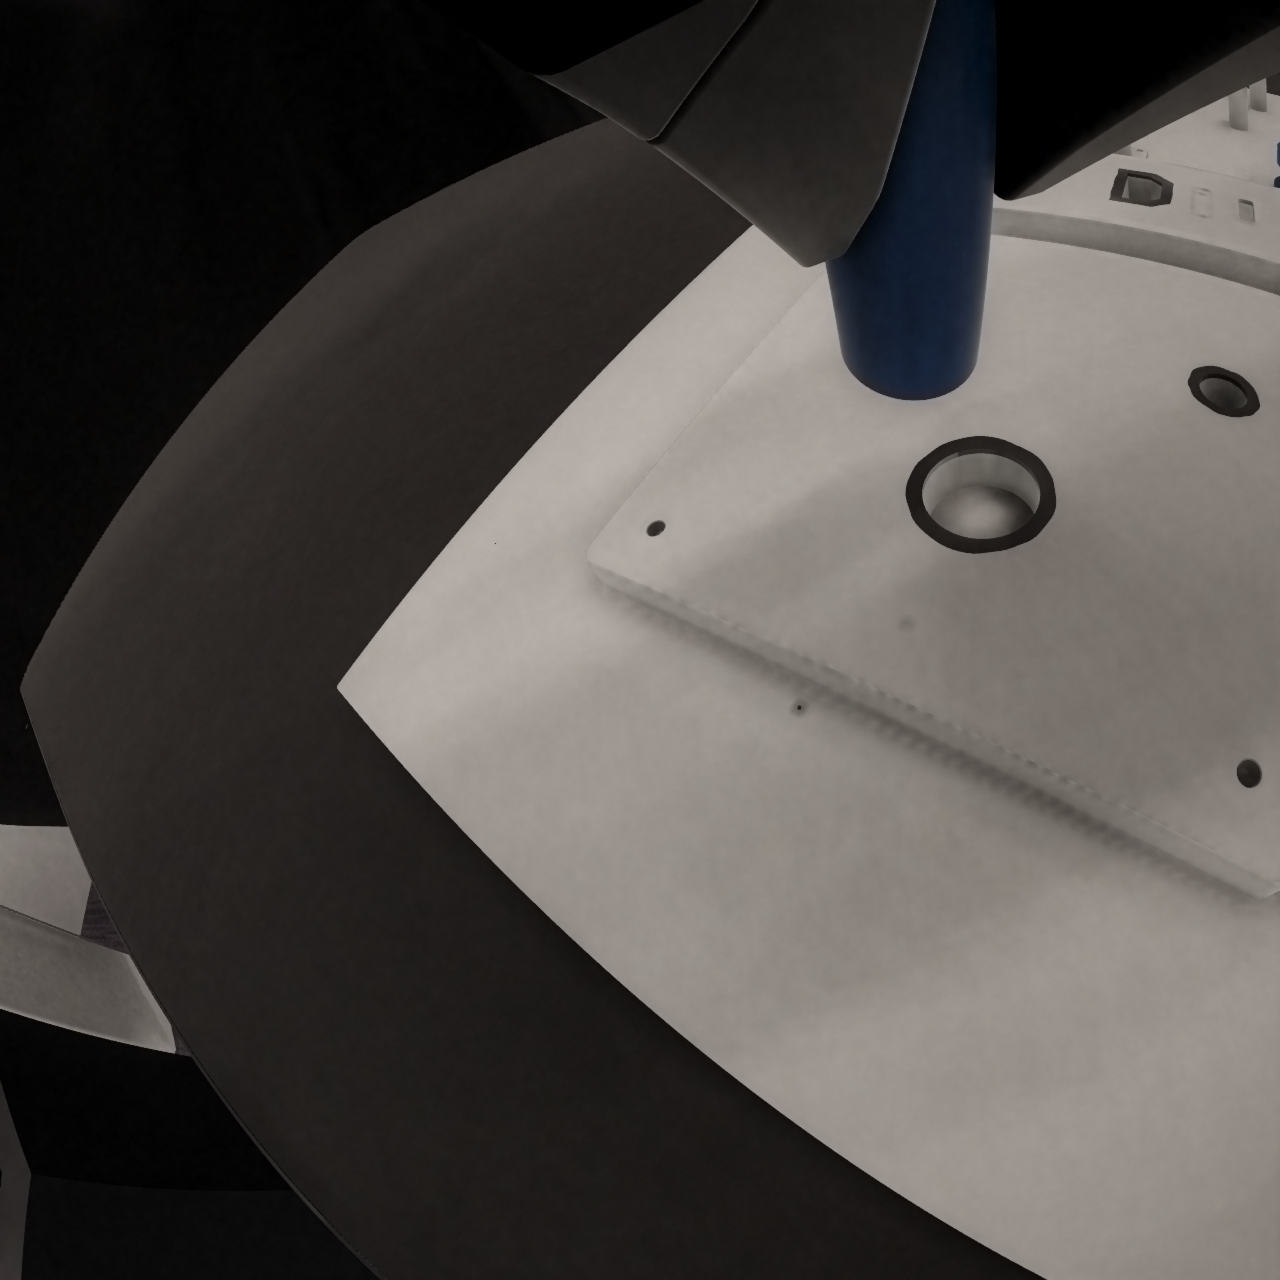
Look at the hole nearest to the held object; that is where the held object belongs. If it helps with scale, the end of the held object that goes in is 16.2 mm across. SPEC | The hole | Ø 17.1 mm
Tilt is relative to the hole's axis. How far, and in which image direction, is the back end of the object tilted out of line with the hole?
7° to the right
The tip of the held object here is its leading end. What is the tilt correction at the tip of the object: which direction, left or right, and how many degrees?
Right, 7°
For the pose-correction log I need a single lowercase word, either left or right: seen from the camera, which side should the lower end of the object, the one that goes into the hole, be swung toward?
right
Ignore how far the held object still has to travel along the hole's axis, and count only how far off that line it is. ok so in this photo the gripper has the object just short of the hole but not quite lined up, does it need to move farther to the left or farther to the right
farther to the right
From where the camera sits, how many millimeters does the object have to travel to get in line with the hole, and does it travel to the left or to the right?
6.8 mm, to the right
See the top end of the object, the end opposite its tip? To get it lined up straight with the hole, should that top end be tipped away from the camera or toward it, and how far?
Away from the camera, 18 degrees.
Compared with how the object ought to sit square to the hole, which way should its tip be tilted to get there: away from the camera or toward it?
Toward it
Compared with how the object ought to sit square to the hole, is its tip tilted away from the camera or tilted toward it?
Away from the camera
